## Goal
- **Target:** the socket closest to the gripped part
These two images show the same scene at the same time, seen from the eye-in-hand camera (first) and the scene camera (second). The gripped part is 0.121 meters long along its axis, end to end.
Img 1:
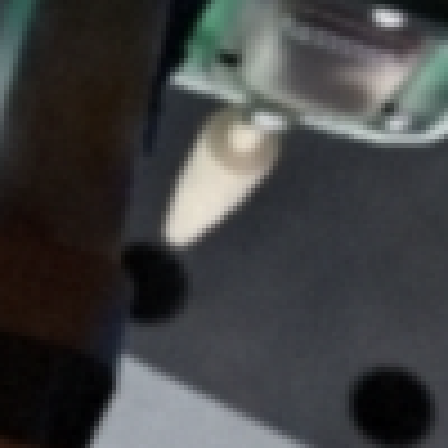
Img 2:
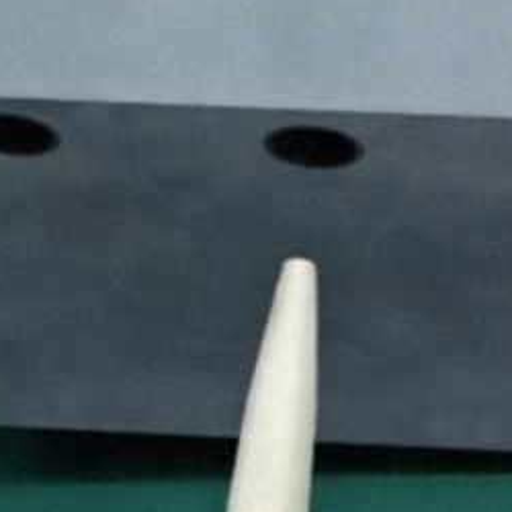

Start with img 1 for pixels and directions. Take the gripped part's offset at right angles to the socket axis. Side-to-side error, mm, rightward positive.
1 mm
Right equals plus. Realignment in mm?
-1 mm
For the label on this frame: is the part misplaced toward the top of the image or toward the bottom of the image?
Top
